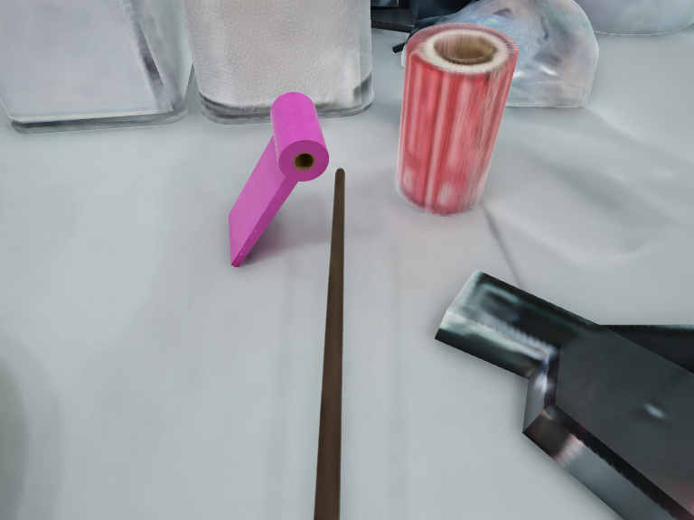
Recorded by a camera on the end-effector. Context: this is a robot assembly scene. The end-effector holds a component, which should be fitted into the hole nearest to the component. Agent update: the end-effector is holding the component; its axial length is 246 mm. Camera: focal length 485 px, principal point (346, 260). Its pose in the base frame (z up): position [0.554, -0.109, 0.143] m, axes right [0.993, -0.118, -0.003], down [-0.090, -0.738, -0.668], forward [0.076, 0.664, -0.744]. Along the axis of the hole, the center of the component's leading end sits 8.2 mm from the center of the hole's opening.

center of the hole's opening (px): (304, 161)
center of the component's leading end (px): (340, 170)
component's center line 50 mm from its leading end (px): (336, 269)
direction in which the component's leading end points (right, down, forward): [0.02, -0.80, 0.60]
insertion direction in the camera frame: [-0.19, -0.73, 0.66]
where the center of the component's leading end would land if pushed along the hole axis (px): (336, 158)

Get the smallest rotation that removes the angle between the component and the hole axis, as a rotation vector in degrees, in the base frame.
[-5, 0, 12]

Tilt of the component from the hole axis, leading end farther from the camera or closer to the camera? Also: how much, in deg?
closer, 3°

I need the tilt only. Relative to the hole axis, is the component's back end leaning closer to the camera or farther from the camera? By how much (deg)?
farther, 3°

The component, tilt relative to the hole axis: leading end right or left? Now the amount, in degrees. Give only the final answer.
right, 13°

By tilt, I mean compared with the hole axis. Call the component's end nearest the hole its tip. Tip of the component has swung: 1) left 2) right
2

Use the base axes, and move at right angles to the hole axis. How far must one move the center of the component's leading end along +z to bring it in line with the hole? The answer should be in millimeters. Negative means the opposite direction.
0.5

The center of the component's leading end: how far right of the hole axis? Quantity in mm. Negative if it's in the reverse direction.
13.6

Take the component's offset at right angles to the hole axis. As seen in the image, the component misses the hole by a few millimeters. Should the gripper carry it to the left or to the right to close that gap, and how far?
To the left, 13.6 mm

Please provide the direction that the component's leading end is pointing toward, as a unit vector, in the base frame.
[0.14, 0.99, 0.09]

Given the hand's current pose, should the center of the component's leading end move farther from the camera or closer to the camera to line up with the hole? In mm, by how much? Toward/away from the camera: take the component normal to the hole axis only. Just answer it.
closer, 2.8 mm

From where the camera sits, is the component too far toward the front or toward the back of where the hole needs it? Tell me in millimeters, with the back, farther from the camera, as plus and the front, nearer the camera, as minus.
+2.8 mm
